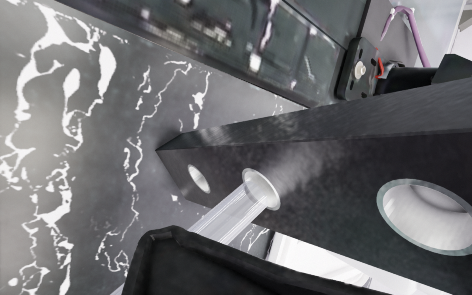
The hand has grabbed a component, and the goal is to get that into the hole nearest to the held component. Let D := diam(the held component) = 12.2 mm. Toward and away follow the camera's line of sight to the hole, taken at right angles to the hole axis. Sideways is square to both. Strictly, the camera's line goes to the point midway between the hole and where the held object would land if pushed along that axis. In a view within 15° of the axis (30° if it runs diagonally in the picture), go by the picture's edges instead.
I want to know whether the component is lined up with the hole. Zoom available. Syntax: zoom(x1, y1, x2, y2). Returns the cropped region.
zoom(200, 140, 320, 260)
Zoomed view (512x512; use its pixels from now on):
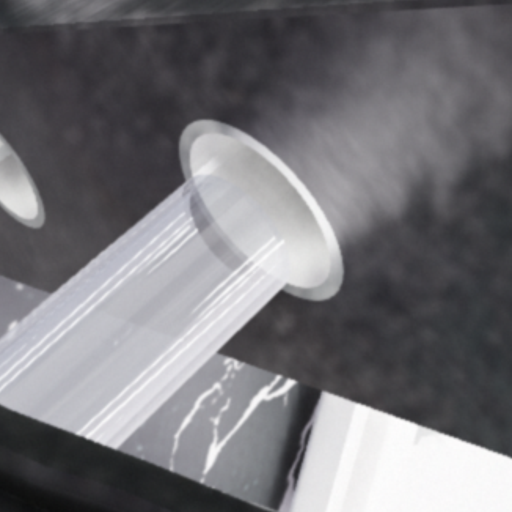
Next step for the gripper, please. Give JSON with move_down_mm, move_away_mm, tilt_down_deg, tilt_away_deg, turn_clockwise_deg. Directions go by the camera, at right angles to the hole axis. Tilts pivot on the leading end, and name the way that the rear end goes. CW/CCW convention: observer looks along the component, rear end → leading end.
{"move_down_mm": -0.1, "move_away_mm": -2.1, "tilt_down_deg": 0, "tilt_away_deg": 6, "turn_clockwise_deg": 0}
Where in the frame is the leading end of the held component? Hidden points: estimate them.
(234, 233)
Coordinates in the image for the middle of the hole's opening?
(257, 211)
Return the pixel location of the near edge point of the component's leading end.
(262, 208)
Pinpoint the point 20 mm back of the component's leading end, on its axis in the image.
(68, 383)
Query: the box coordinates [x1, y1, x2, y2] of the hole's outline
[190, 133, 330, 287]
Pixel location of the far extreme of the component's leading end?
(209, 255)
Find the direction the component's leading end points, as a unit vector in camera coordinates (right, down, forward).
[0.68, -0.49, 0.55]
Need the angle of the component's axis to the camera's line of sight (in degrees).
60 degrees
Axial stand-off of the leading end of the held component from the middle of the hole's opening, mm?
2.0 mm
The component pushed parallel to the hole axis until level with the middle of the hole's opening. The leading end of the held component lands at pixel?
(250, 219)
